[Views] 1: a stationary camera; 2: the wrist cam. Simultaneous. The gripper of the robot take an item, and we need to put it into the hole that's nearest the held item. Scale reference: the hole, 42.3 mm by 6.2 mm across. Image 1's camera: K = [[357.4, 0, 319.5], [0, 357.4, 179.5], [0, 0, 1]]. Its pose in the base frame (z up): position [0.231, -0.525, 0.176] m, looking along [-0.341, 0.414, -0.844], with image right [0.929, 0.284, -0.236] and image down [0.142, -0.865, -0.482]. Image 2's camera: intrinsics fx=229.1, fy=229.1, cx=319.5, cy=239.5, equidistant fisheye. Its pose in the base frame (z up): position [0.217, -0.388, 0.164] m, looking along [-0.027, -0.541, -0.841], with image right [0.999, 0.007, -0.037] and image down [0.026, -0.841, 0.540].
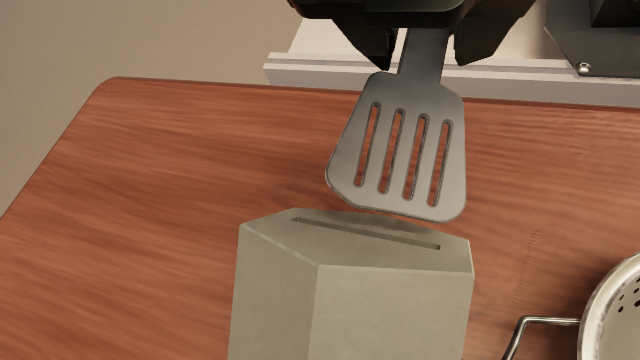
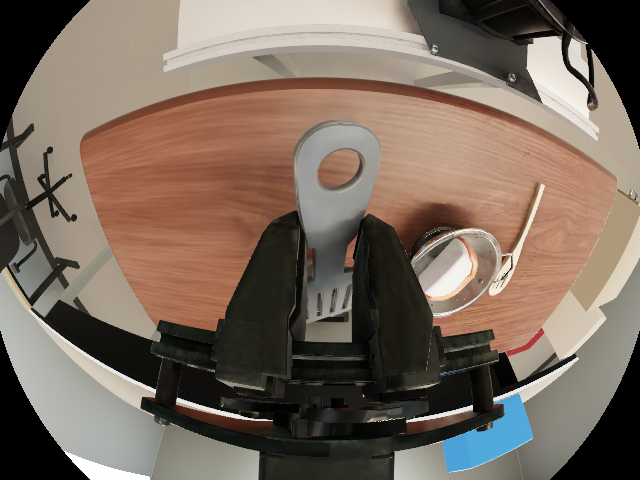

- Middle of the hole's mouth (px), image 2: (311, 316)

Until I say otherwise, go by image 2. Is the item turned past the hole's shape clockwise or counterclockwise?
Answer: counterclockwise
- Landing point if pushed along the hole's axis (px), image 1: (386, 237)
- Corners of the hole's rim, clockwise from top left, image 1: (288, 220), (297, 216), (440, 244), (439, 250)
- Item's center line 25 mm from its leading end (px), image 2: (326, 293)
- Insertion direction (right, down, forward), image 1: [-0.11, 0.99, 0.10]

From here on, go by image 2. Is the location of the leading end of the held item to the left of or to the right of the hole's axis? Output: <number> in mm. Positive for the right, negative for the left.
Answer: 7.1

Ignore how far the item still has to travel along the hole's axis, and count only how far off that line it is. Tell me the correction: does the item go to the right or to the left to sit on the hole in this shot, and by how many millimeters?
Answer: To the left, 7.1 millimeters

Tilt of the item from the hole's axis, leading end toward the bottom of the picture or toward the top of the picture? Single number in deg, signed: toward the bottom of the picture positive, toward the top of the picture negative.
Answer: 19
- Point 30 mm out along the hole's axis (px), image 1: (375, 124)
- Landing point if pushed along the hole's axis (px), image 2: (324, 317)

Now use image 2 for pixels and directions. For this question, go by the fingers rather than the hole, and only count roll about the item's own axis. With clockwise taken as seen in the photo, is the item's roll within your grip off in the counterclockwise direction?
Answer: Yes

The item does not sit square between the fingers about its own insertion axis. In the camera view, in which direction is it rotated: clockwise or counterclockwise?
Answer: Counterclockwise
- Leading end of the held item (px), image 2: (324, 316)
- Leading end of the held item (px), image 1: (388, 216)
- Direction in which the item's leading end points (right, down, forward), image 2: [-0.03, 0.69, 0.72]
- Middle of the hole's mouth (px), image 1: (361, 231)

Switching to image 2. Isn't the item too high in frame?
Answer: No

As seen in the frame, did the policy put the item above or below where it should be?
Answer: Below
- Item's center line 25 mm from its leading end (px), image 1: (407, 130)

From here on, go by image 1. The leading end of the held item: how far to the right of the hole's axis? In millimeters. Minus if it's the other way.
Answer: 6.9
